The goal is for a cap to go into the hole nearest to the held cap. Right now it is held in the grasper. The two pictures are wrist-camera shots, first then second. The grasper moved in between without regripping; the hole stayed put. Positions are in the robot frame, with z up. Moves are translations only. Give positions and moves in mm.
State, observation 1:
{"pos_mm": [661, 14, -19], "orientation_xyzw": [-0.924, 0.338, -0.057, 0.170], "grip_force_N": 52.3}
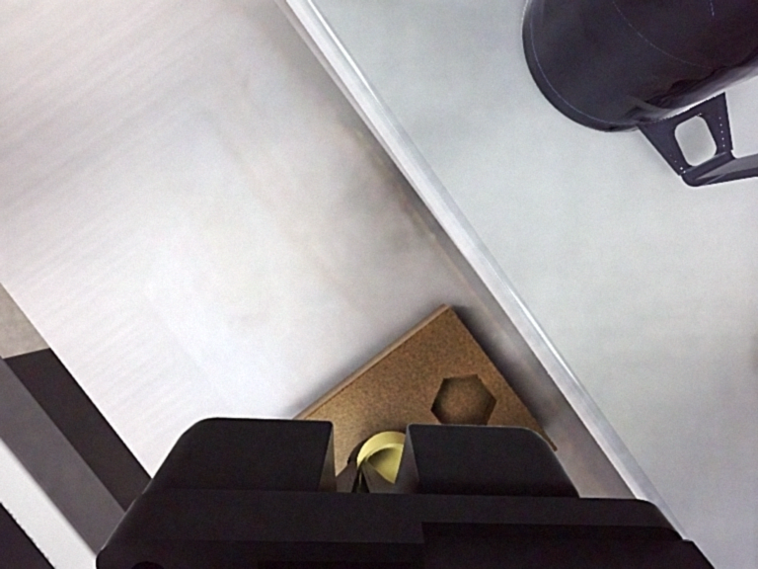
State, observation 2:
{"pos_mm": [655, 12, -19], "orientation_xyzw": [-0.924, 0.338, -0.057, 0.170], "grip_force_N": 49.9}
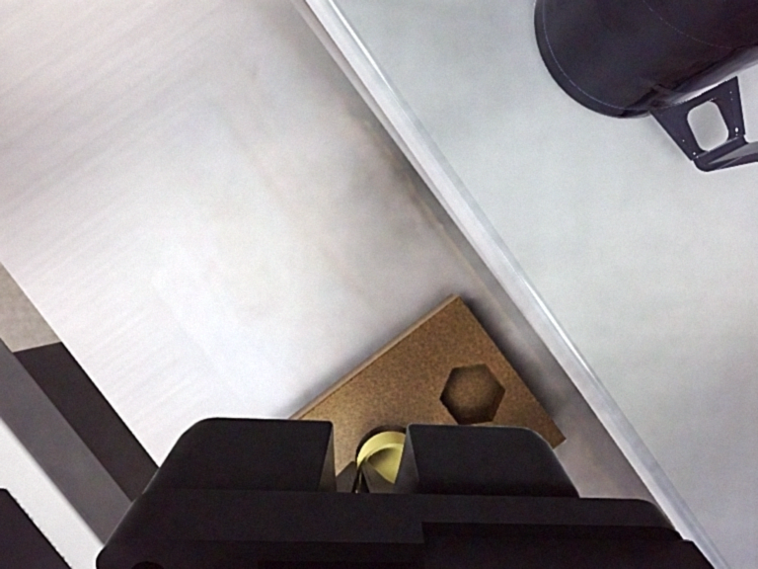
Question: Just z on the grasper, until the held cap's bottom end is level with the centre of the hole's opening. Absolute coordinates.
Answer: [655, 12, -28]
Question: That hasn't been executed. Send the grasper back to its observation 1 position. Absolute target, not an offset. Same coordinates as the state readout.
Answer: [661, 14, -19]
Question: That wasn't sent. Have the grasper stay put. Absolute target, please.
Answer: [655, 12, -19]
